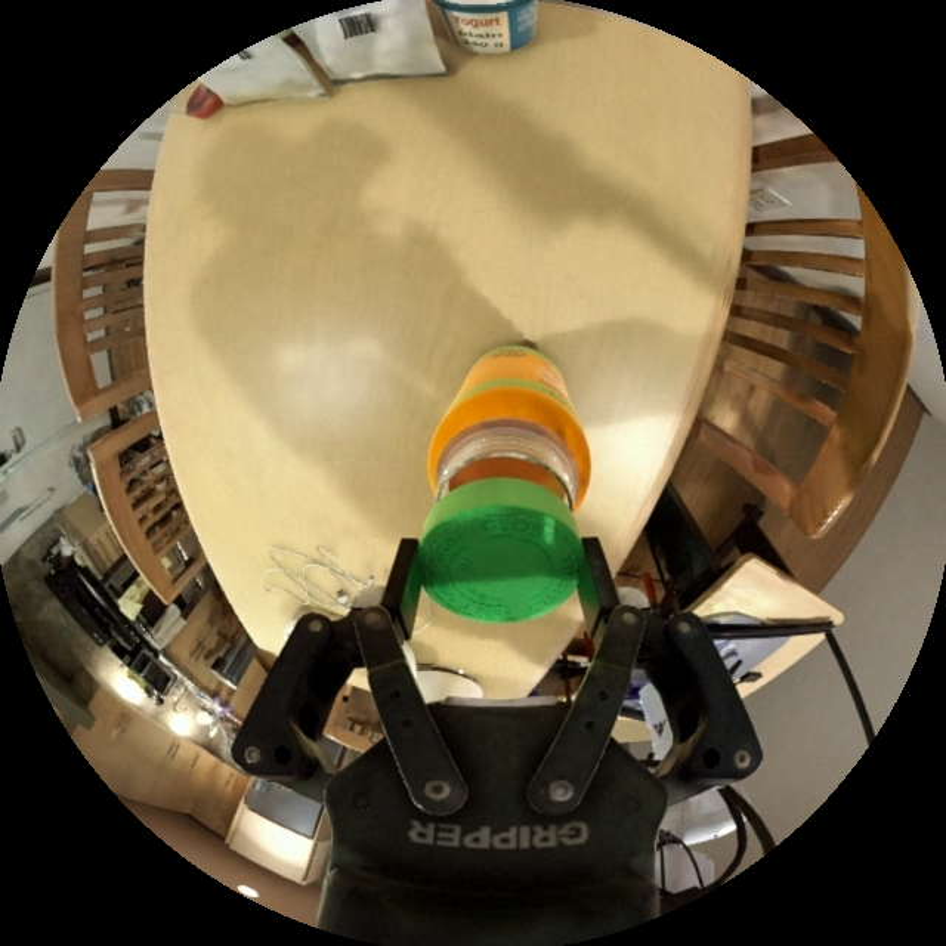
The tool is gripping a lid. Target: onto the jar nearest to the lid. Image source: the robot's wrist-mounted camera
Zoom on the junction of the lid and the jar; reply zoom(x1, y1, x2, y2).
zoom(300, 370, 580, 650)
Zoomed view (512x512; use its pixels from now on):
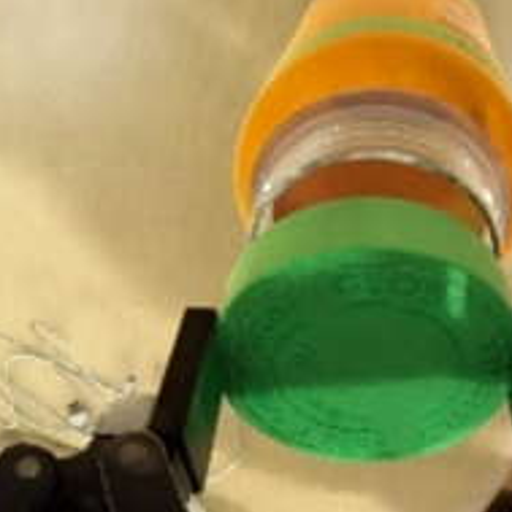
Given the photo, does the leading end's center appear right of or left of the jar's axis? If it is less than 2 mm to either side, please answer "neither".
neither
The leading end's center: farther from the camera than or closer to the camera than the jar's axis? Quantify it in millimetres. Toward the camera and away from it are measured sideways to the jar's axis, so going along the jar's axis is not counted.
11.9 mm farther
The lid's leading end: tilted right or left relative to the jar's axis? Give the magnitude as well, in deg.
4° left
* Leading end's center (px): (367,320)
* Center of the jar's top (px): (373,264)
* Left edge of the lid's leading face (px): (225,310)
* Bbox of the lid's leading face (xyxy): [225, 197, 509, 410]
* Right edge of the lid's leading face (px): (506,325)
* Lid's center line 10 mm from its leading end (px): (367,348)
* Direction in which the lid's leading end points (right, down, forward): [0.06, -0.49, 0.87]
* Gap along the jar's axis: 7.2 mm
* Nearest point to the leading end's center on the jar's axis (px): (371,283)
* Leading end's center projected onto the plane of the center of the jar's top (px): (369,301)
